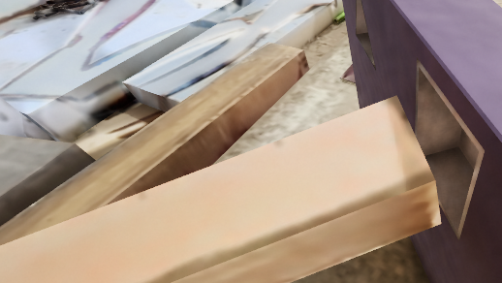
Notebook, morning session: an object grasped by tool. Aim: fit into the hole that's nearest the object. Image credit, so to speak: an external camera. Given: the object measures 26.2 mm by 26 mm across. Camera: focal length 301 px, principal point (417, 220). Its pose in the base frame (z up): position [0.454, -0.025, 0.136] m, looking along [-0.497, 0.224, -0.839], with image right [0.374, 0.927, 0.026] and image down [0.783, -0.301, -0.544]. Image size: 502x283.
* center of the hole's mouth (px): (439, 155)
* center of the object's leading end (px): (421, 165)
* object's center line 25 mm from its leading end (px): (334, 198)
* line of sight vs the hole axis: 70°
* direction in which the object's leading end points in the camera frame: [0.93, -0.36, 0.02]
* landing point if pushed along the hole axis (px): (437, 160)
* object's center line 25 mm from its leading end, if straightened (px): (329, 190)
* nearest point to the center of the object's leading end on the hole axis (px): (422, 160)
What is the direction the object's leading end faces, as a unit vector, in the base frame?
[0.05, 0.98, 0.20]
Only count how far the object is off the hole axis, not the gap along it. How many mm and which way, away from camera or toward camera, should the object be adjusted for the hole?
3 mm toward the camera.
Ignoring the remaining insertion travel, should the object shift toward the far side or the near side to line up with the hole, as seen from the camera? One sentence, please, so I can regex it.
It should shift toward the near side.
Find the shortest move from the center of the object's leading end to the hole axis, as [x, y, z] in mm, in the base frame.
[1.0, 0.0, 2.8]
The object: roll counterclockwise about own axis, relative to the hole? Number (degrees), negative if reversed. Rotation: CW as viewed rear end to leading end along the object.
-8
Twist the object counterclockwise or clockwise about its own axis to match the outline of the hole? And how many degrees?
8° counterclockwise
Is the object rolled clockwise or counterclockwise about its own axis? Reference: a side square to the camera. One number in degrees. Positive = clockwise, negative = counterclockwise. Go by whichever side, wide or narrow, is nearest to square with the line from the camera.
-32
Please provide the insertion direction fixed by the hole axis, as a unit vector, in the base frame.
[0.00, 1.00, 0.00]
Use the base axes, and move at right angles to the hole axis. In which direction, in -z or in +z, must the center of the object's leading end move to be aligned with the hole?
+z
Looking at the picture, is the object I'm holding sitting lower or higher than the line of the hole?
lower
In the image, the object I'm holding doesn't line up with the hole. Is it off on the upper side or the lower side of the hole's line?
lower
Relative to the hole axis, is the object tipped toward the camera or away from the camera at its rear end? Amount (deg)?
11° away
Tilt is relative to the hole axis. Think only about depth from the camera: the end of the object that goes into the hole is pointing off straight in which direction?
Toward the camera
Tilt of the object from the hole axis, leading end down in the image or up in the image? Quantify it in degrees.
5° up
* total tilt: 12°
